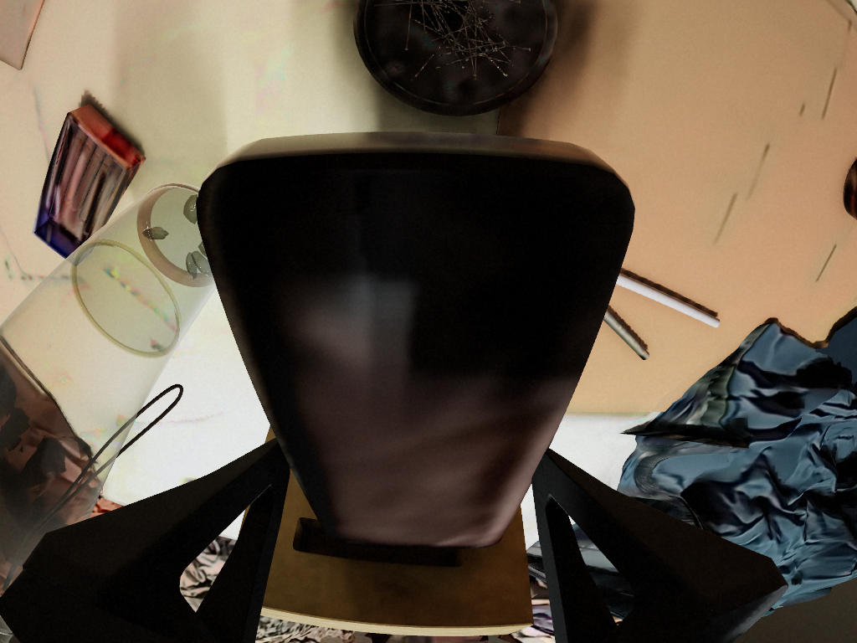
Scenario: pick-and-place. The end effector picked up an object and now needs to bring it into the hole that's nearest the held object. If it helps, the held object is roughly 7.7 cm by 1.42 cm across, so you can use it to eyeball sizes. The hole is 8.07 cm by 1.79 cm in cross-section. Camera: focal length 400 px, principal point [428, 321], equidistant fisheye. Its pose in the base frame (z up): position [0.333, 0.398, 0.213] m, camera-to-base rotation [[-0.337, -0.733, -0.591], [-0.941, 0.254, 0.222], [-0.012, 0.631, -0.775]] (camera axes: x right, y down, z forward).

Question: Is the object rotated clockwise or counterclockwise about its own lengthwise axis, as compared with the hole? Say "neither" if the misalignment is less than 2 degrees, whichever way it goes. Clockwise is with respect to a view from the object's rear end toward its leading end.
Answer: neither
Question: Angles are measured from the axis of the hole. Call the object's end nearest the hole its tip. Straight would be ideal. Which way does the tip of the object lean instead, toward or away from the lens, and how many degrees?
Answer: Away from the lens, 2°
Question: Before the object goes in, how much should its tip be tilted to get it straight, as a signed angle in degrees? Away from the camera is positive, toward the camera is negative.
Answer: -2°
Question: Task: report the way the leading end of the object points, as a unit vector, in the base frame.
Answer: [-0.93, 0.36, -0.01]
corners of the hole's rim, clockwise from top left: [298, 516], [462, 533], [463, 566], [291, 549]
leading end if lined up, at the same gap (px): [380, 540]
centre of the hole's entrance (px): [379, 544]
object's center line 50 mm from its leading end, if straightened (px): [432, 491]
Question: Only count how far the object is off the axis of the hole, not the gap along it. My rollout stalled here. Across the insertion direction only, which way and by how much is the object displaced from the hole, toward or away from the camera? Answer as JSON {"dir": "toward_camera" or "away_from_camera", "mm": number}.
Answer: {"dir": "away_from_camera", "mm": 6.6}
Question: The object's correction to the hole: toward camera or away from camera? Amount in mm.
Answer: Toward camera, 6.6 mm.
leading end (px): [414, 536]
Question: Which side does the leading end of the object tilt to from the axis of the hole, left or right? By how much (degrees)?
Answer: right, 7 degrees
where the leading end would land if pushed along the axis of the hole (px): [412, 541]
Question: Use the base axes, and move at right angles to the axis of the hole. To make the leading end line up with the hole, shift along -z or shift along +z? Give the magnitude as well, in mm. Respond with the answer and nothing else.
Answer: +z, 3.3 mm
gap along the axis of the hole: 6.7 mm
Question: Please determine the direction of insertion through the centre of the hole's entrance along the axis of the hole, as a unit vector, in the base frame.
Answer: [-0.88, 0.48, 0.00]
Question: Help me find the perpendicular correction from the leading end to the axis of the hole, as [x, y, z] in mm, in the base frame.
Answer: [7.6, 13.9, 3.3]
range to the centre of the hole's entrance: 19.9 cm
